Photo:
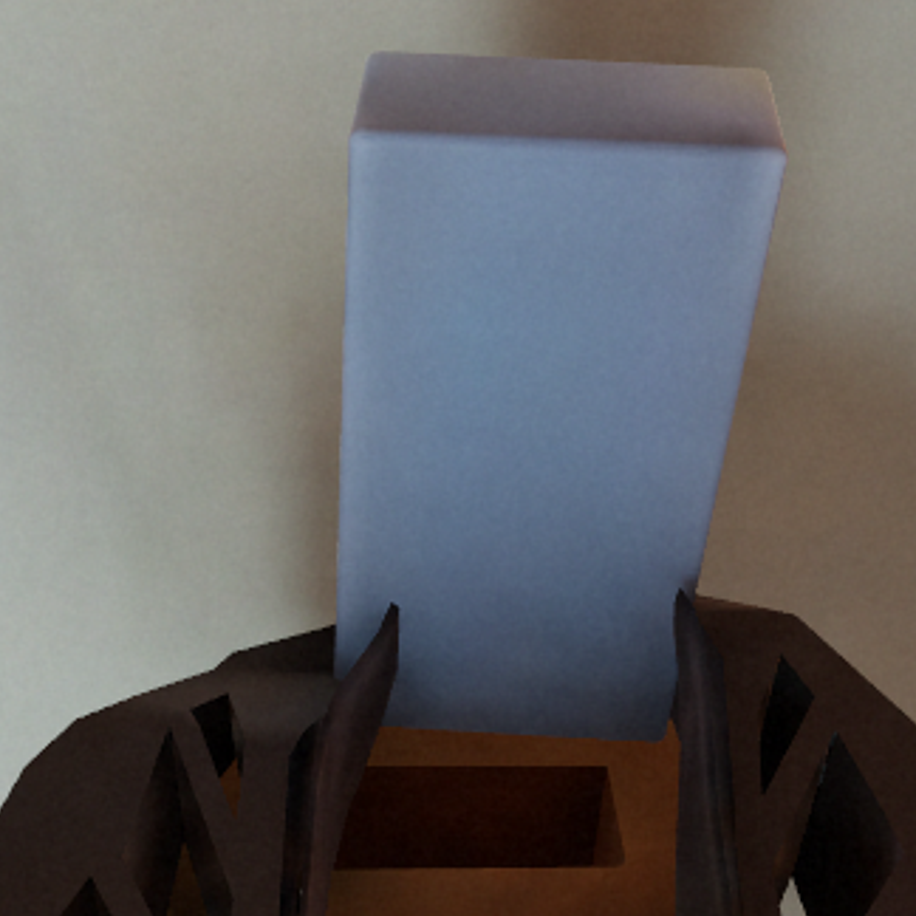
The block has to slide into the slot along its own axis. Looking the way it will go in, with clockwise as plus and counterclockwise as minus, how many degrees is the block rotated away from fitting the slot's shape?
+6°

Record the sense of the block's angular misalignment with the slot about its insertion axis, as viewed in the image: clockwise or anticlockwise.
clockwise

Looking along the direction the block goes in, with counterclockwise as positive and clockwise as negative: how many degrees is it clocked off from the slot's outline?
-6°

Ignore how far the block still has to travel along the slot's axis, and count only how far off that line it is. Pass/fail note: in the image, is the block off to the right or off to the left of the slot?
Off to the right

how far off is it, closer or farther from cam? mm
farther, 2.9 mm

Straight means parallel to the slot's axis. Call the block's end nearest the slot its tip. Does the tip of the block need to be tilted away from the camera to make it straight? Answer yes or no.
no

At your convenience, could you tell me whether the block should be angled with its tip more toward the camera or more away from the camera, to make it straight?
Toward
